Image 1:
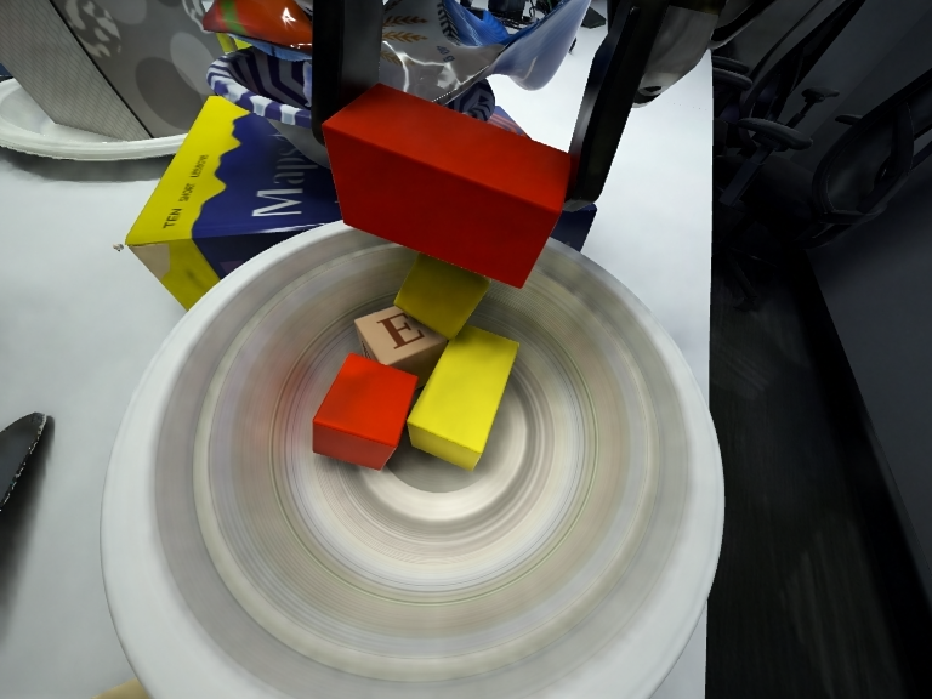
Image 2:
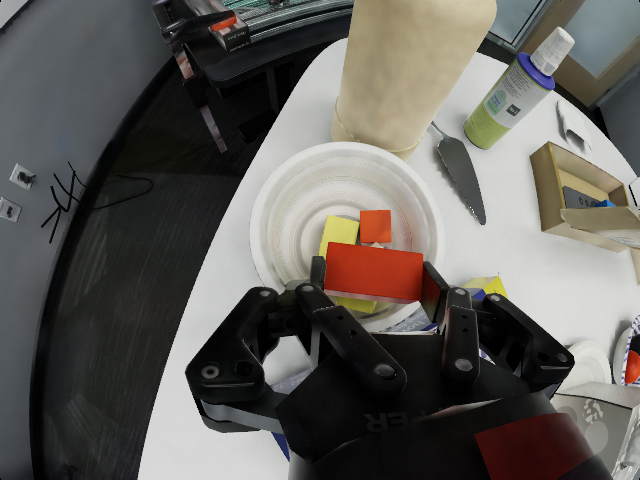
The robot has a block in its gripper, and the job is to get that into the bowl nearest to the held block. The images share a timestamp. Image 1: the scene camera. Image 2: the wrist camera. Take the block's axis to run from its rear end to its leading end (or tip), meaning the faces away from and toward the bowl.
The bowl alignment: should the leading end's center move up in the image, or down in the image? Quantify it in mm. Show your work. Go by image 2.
Leading end at x=368, y=278, bowl at x=353, y=228
Gap along the axis ≈ 14.6 mm
Pushed straight in, it lands at x=364, y=281
Its miss has a component of 52.6 px down in the image
Scale that way ≈ 1.34 px/mm
Offset = 52.6 / 1.34 = 39.3 mm
Answer: up, 39.3 mm
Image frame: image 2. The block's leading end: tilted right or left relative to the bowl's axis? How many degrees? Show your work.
Leading end at x=368, y=278
20 mm back along its center line: x=373, y=272
If it were straight, that would be at x=376, y=275
The difference has a component of 3.0 px left
At about 1.6 px/mm, that's 3.0 / 1.6 = 1.9 mm
Its rear end leans asin(1.9 / 20) = 5° that way, so its leading end points right
Answer: right, 5°
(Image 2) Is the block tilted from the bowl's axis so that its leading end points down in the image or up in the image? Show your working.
Leading end at x=368, y=278
20 mm back along its center line: x=373, y=272
If it were straight, that would be at x=376, y=275
The difference has a component of 3.1 px up in the image
At about 1.65 px/mm, that's 3.1 / 1.65 = 1.9 mm
Its rear end leans asin(1.9 / 20) = 5° that way, so its leading end points down in the image
Answer: down
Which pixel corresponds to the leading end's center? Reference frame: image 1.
x=447, y=230
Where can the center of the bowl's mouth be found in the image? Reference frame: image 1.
x=445, y=353
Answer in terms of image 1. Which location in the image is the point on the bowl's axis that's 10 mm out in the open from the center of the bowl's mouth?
x=446, y=332
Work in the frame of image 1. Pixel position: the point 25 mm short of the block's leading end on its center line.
x=459, y=148
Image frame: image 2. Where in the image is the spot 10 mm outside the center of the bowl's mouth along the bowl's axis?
x=355, y=224
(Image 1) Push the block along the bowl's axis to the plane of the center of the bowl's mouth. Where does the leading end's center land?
x=446, y=265
